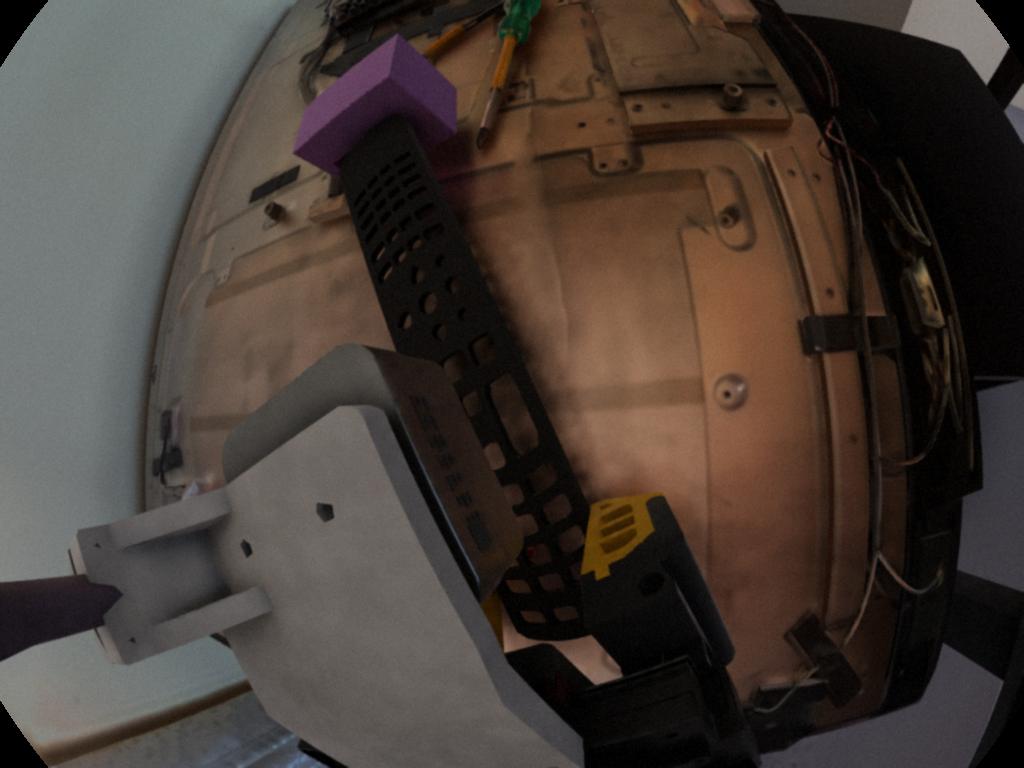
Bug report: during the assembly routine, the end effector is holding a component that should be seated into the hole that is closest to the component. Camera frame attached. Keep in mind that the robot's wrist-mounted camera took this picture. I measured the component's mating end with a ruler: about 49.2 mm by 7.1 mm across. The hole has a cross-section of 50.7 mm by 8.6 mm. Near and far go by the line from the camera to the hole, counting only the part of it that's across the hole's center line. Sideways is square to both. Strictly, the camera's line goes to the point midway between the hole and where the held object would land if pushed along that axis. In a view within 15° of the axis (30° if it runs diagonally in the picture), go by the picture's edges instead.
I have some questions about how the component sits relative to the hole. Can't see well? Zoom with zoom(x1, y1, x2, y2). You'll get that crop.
zoom(130, 10, 590, 470)
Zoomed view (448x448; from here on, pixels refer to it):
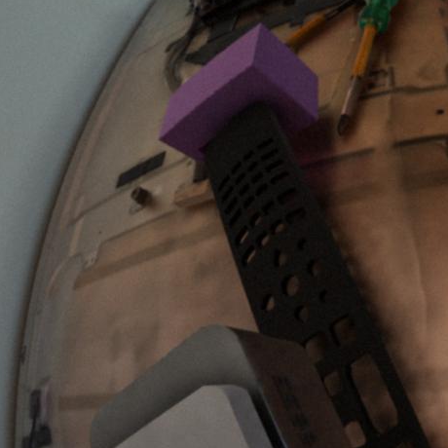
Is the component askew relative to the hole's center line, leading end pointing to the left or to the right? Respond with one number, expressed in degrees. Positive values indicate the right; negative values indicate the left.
-18
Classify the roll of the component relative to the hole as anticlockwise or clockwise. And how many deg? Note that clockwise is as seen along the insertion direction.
0°
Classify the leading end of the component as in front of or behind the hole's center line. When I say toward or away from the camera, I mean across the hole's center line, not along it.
in front
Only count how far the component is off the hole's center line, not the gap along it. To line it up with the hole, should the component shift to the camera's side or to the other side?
the other side
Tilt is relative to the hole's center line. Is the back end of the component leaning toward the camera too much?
Yes
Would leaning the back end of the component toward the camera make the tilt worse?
Yes
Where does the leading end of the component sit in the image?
(231, 124)
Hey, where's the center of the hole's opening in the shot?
(229, 132)
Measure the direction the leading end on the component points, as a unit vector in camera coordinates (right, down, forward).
[-0.40, -0.89, 0.19]
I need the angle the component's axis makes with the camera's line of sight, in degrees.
40°
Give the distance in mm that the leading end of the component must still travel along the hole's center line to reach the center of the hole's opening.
3.4 mm
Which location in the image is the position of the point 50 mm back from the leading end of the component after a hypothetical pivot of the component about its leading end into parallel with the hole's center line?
(222, 192)
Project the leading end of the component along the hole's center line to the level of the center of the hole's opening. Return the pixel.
(232, 120)
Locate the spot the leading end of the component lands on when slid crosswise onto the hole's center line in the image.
(228, 136)
